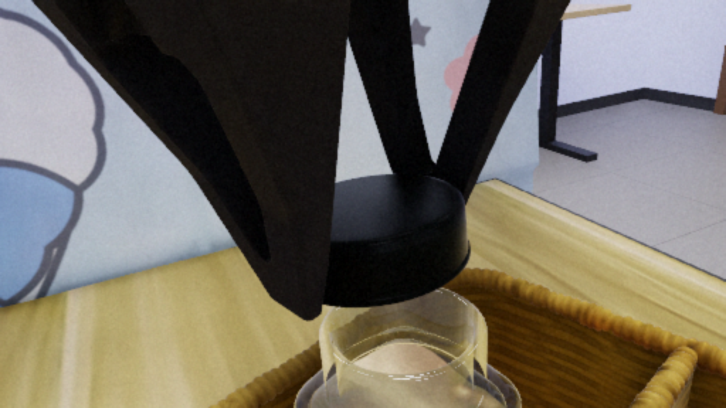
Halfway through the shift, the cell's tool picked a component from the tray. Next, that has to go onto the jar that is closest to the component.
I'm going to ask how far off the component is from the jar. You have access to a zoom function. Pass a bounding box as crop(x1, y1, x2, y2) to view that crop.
crop(160, 28, 540, 408)
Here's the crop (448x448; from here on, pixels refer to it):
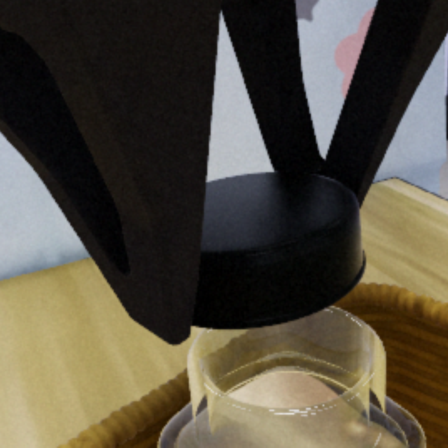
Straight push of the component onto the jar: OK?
No. Swing the component's back end 3.6 degrees right, pivoting on its leading end. Shift the component 4.7 mm right and 9.8 mm closer to the camera. Then guide it straight on.
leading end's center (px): (254, 269)
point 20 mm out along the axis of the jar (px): (278, 254)
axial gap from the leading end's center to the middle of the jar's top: 12.0 mm
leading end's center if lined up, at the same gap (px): (280, 293)
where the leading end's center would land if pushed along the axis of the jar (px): (258, 321)
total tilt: 3.8 degrees
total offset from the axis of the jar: 10.9 mm
